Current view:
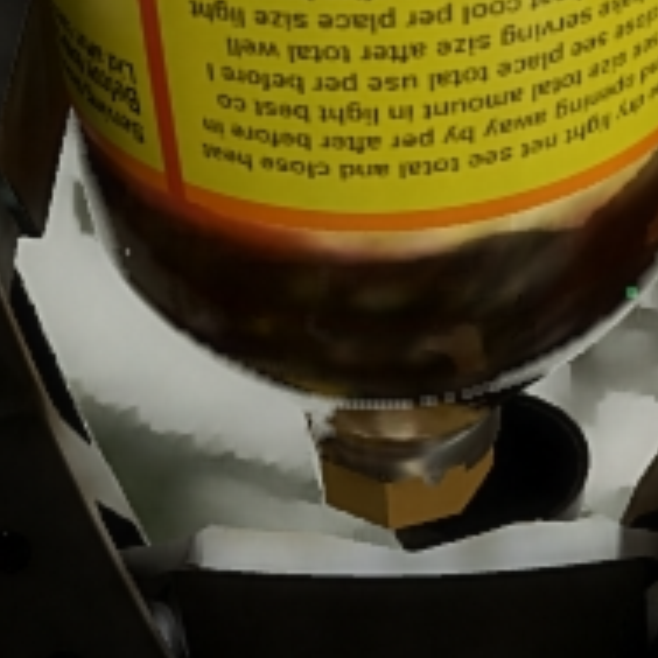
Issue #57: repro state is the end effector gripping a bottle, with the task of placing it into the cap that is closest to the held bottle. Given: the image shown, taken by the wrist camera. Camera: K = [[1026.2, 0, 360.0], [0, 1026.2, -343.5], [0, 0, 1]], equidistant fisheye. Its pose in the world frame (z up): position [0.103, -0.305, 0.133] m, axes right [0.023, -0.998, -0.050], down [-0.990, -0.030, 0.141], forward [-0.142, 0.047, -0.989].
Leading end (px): [400, 462]
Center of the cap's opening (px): [487, 460]
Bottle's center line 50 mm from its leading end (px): [385, 210]
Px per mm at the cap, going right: 6.7
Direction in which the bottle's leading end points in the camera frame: [0.05, 0.99, 0.13]
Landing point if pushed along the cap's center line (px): [402, 487]

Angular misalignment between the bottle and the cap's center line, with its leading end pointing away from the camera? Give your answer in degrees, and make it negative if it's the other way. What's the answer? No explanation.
-1

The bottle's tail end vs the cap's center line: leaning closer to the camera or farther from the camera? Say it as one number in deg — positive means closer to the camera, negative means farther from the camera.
-1

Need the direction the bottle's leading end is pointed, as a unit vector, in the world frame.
[-1.00, -0.08, 0.01]

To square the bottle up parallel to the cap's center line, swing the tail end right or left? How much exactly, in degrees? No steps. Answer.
Left, 1 degree

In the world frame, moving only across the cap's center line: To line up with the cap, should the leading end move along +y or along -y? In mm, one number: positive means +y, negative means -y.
-12

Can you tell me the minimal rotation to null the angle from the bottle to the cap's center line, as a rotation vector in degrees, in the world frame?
[0, -1, 1]

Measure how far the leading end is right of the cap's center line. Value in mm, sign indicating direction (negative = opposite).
-13

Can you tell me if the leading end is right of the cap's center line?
No

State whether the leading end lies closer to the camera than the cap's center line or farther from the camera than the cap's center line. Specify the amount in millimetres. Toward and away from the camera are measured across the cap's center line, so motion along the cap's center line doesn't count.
Closer, 5 mm
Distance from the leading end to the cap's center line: 13 mm
